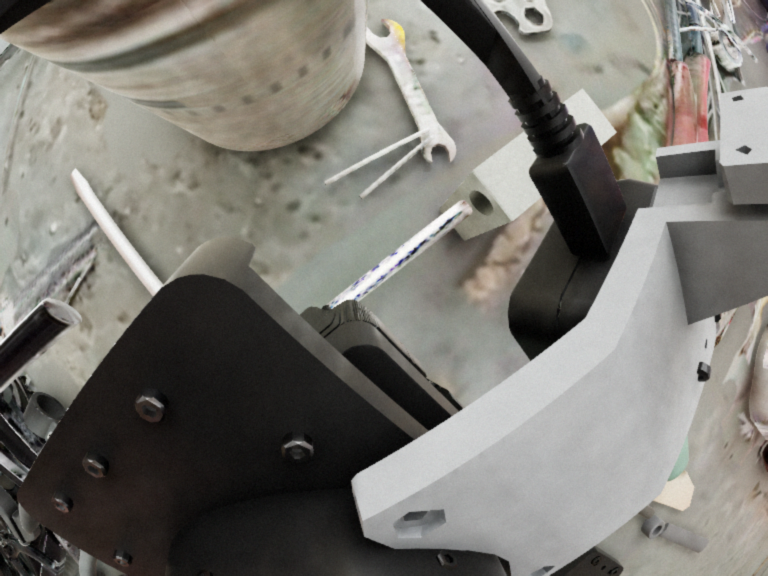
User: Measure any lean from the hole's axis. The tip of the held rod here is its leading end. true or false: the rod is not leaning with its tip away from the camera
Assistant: true
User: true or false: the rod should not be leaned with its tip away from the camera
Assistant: false
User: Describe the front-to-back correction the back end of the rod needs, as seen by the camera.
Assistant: Leaning toward the camera
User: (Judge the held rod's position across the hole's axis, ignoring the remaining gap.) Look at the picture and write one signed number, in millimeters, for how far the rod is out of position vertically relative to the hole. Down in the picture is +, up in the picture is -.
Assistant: -2 mm
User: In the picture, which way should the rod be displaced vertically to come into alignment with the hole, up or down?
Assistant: Down
